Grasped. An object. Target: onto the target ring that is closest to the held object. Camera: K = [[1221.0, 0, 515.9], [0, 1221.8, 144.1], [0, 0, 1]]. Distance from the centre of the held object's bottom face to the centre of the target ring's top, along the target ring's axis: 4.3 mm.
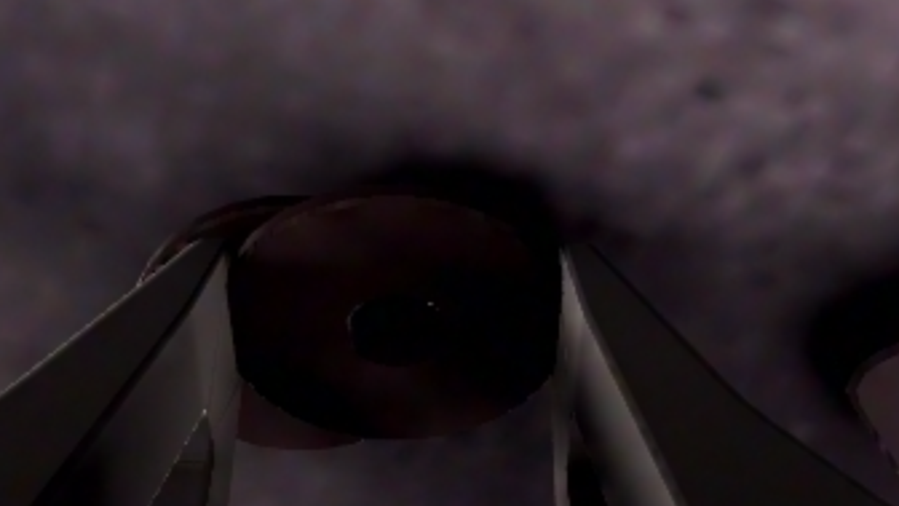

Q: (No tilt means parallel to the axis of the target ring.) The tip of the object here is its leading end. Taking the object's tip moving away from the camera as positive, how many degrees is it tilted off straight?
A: -5°

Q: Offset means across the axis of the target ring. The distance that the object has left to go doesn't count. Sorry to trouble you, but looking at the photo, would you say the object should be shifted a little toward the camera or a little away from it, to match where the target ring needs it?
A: away

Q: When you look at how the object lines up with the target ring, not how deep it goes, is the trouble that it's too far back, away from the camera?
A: No

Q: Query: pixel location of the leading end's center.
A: (397, 312)

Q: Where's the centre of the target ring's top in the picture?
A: (297, 339)

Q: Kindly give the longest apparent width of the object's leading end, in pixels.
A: 348 px

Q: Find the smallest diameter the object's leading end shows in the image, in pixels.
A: 241 px

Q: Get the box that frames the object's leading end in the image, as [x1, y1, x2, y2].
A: [222, 180, 570, 422]

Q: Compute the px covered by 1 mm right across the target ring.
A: 11.2

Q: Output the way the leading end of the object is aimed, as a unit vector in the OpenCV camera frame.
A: [-0.04, -0.63, 0.78]

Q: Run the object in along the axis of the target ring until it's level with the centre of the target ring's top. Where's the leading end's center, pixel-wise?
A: (398, 279)

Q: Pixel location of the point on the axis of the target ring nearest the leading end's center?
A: (292, 373)
